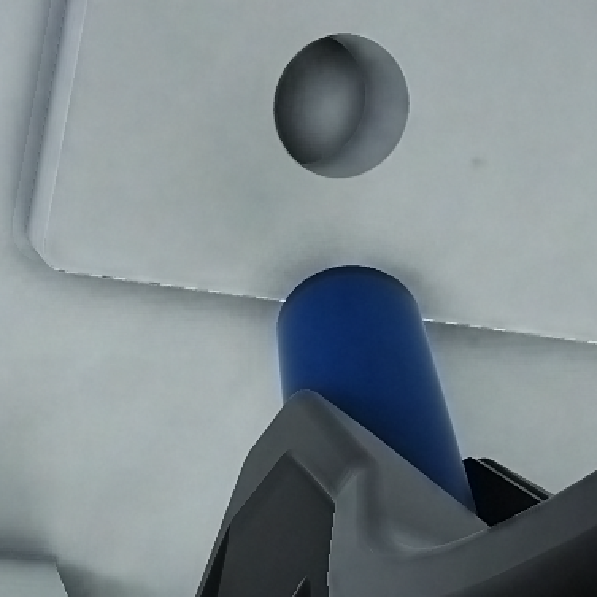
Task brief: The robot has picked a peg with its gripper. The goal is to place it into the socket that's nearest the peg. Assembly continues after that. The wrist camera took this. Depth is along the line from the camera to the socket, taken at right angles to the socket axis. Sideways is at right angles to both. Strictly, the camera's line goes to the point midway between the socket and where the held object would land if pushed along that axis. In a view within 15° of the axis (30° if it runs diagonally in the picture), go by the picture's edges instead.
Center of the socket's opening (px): [342, 106]
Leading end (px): [348, 327]
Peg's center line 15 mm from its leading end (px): [362, 404]
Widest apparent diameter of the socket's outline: 144 px
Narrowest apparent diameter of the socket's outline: 133 px
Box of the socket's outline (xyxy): [275, 34, 408, 177]
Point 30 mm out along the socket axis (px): [456, 131]
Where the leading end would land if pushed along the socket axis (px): [310, 303]
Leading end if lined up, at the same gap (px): [384, 115]

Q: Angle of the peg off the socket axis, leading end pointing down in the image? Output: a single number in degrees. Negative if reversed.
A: -21.3

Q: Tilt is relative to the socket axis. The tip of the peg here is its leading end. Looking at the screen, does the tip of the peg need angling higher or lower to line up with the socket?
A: Lower

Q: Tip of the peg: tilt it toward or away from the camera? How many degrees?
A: Toward, 7.8°

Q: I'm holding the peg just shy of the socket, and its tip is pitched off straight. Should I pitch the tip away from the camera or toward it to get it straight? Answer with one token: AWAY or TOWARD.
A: TOWARD
